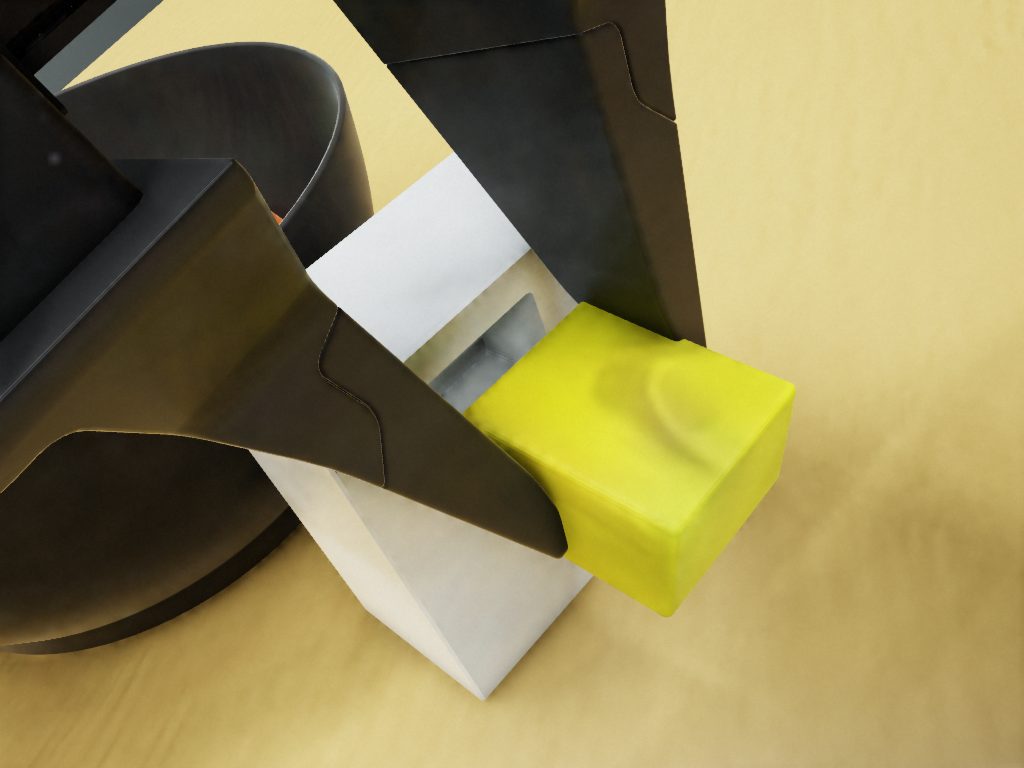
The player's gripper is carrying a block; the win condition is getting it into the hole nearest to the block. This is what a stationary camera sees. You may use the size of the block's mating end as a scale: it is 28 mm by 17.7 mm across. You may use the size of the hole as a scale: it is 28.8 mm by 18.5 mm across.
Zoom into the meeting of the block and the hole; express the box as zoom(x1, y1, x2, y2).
zoom(290, 100, 840, 650)
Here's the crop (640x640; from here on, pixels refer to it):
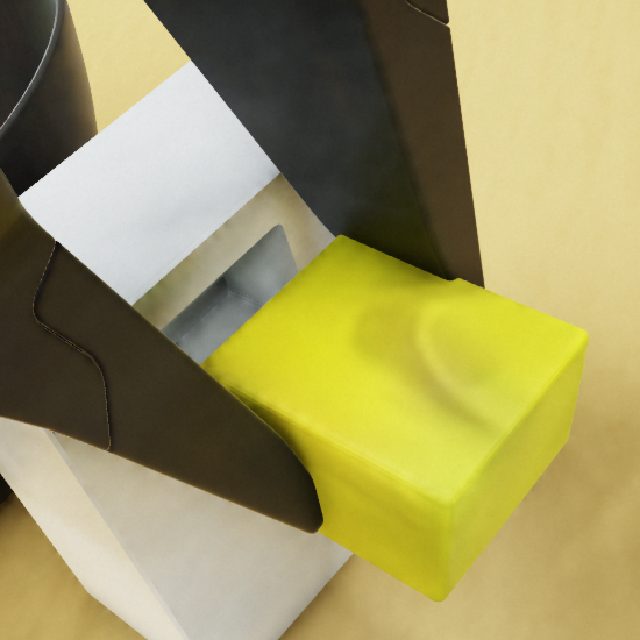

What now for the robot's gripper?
Swing the block's back end 2.9° toward the top of the picture and 11.3° to the near side, pivoting on its leading end. Twist it 6.2° counterclockwise, as seen from its back end. Shift the block 2.5 mm toward the bottom of the picture and 3.2 mm to the far side. Then guide it straight in.

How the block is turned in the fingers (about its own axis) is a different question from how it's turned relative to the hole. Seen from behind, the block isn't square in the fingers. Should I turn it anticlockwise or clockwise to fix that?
anticlockwise

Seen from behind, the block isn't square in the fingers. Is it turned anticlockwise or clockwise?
clockwise

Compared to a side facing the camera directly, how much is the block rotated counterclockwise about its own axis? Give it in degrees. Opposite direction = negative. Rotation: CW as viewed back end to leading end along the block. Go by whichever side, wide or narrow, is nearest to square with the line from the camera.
-35.6
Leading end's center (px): [276, 345]
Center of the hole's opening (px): [227, 345]
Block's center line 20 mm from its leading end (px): [419, 418]
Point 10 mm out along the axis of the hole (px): [283, 371]
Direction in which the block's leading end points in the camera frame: [-0.77, -0.39, 0.51]
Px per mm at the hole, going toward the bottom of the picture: 7.9

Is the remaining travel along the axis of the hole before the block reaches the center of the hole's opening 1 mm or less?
No
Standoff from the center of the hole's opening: 10.2 mm
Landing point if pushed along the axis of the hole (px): [220, 320]
